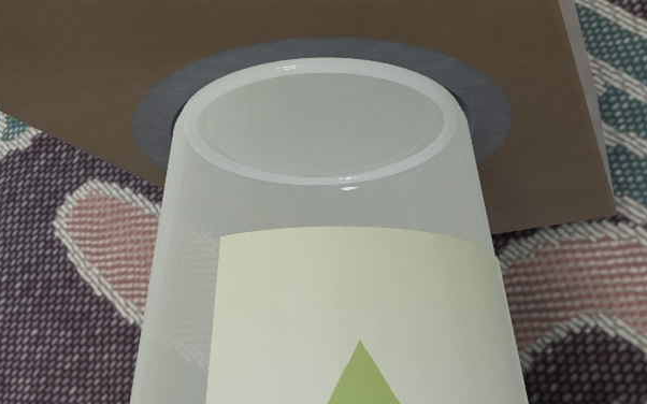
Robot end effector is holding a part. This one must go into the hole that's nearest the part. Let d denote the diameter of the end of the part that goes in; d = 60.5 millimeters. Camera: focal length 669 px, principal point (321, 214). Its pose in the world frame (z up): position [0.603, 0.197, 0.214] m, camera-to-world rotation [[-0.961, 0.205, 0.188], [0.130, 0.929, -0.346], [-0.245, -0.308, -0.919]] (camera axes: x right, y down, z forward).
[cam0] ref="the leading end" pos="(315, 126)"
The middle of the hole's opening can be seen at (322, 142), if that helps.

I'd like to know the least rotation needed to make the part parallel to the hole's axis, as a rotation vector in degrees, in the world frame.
[0, 0, -1]
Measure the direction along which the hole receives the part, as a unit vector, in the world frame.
[-0.11, -0.99, 0.00]
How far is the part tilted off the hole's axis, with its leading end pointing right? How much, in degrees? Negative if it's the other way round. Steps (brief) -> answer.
Leading end at (315, 126)
50 mm back along its center line: (326, 388)
If it were straight, that would be at (321, 388)
The difference has a component of 5.2 px right
At about 5.81 px/mm, that's 5.2 / 5.81 = 0.9 mm
Its rear end leans asin(0.9 / 50) = 1° that way, so its leading end points left
Answer: -1
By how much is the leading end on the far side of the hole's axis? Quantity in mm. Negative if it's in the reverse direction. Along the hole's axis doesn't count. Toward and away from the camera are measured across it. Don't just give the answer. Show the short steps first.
Leading end at (315, 126), hole at (322, 142)
Gap along the axis ≈ -0.4 mm
Pushed straight in, it lands at (315, 128)
Its miss has a component of 14.5 px to the near side
Scale that way ≈ 2.17 px/mm
Offset = 14.5 / 2.17 = 6.7 mm
Answer: -6.7
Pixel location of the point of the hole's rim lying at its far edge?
(323, 194)
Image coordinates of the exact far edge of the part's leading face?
(317, 178)
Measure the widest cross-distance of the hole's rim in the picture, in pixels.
303 px
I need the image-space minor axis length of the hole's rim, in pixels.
132 px
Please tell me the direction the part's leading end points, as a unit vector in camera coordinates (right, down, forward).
[-0.04, -0.94, 0.33]
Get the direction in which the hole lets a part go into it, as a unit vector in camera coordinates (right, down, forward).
[-0.02, -0.95, 0.32]
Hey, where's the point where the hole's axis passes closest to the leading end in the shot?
(322, 140)
